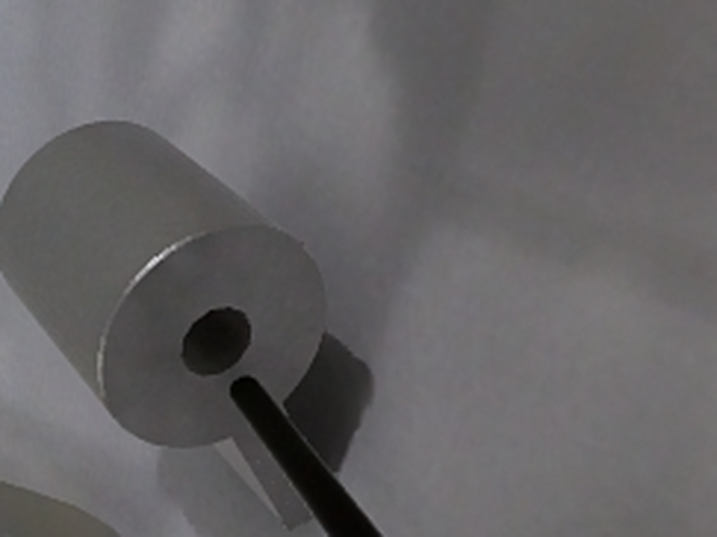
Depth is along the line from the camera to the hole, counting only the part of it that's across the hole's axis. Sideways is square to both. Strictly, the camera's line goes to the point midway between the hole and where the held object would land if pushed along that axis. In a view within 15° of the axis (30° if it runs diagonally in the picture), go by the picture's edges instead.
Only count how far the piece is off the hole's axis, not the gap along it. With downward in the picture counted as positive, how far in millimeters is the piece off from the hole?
+1.9 mm

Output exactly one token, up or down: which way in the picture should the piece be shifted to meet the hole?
up

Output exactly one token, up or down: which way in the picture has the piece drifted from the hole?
down

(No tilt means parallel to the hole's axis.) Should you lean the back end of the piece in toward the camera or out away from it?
away

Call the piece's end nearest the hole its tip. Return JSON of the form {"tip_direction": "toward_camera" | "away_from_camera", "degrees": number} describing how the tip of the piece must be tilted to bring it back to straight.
{"tip_direction": "toward_camera", "degrees": 7}

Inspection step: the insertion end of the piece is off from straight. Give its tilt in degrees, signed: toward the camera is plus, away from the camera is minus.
-7°

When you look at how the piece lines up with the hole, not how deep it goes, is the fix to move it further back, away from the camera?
No

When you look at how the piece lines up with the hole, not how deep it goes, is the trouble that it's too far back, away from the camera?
Yes

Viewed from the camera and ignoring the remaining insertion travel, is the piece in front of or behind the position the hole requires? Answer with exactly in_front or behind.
behind
